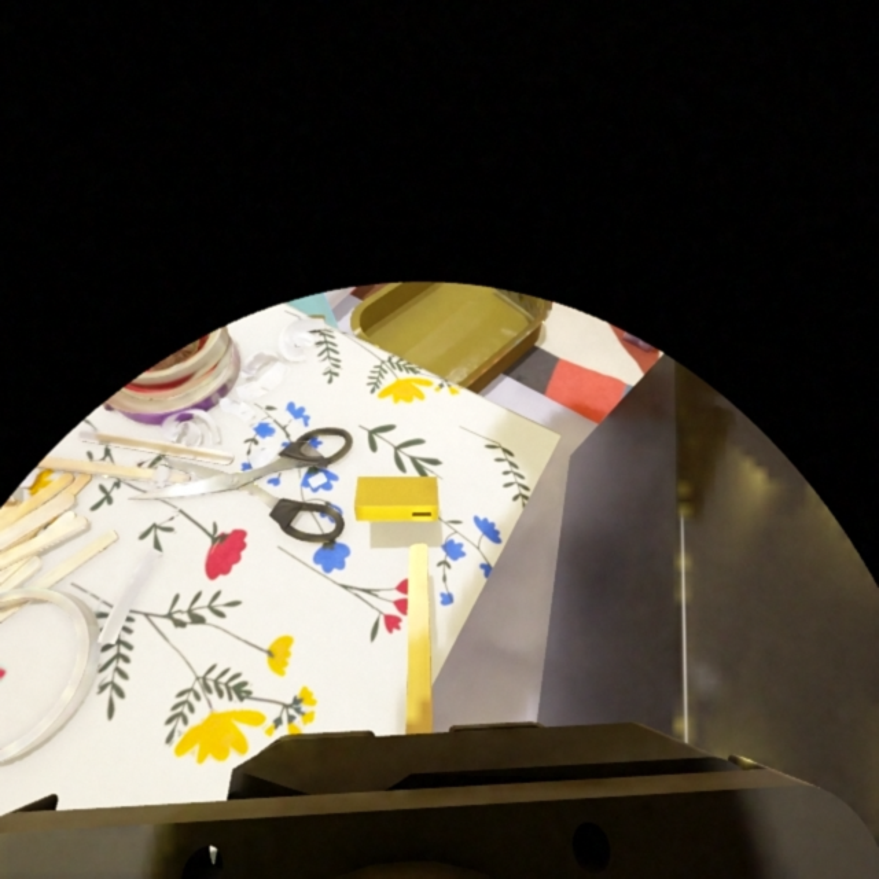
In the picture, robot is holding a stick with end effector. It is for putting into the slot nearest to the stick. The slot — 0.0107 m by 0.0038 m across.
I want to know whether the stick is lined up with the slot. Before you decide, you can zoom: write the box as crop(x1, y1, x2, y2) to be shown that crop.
crop(340, 480, 480, 620)
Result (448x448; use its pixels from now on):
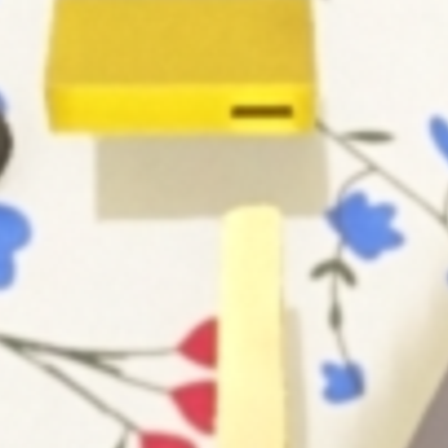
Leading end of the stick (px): (252, 211)
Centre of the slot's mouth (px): (262, 111)
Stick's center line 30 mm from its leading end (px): (253, 377)
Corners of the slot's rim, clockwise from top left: (231, 105), (294, 104), (293, 118), (231, 118)
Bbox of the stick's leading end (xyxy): [223, 203, 280, 219]
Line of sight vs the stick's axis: 49°
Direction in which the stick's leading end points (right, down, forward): [-0.05, -0.56, 0.83]
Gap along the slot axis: 17.8 mm
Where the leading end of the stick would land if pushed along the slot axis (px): (250, 121)

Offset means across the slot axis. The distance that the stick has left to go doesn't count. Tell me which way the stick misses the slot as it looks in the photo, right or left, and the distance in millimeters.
Left, 2.1 millimeters

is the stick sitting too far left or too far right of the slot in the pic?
too far left

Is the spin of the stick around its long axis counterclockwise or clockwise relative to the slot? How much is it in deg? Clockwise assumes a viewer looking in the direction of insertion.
Hard to tell from this view: somewhere between 15° clockwise and 16° counterclockwise. I'd look again from closer, or from another side.

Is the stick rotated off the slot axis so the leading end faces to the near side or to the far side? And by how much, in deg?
Far side, 8°

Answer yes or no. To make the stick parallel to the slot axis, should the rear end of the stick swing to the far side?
Yes

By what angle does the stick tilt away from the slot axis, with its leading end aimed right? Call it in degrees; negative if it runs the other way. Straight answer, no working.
0
